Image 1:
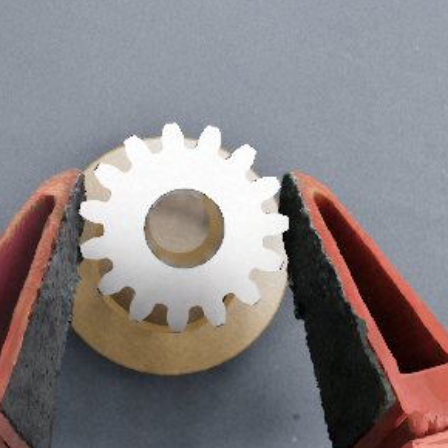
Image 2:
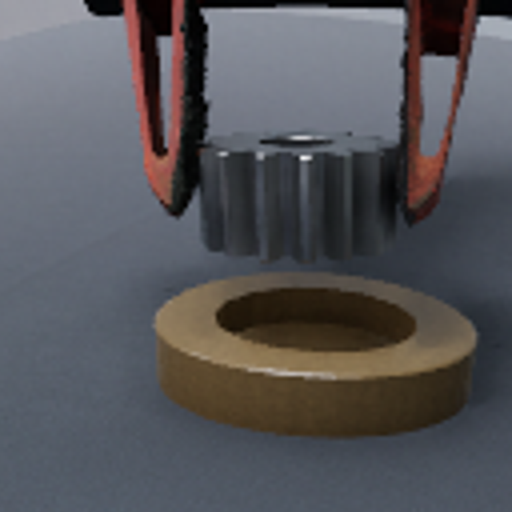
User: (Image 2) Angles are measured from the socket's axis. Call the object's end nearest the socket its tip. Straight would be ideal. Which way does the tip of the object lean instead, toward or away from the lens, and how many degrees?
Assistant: Toward the lens, 3°
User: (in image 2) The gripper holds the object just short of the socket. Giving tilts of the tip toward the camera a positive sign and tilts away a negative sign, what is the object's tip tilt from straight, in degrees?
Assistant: +3°
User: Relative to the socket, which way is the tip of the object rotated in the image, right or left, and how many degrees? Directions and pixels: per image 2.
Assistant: Right, 2 degrees
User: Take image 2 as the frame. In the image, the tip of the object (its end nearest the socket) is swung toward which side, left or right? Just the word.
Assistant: right
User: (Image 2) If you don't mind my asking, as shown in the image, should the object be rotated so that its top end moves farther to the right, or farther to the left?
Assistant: Its top end should move 2° farther to the right.
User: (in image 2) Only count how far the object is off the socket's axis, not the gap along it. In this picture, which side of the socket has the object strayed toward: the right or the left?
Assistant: It has strayed toward the left.
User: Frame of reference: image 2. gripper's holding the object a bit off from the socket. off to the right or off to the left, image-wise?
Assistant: to the left
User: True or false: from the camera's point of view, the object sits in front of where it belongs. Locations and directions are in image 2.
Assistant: True
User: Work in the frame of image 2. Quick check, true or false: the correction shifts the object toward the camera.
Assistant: False
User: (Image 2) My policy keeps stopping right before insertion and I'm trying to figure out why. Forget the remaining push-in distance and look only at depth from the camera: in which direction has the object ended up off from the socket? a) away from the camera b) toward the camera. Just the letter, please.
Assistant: b
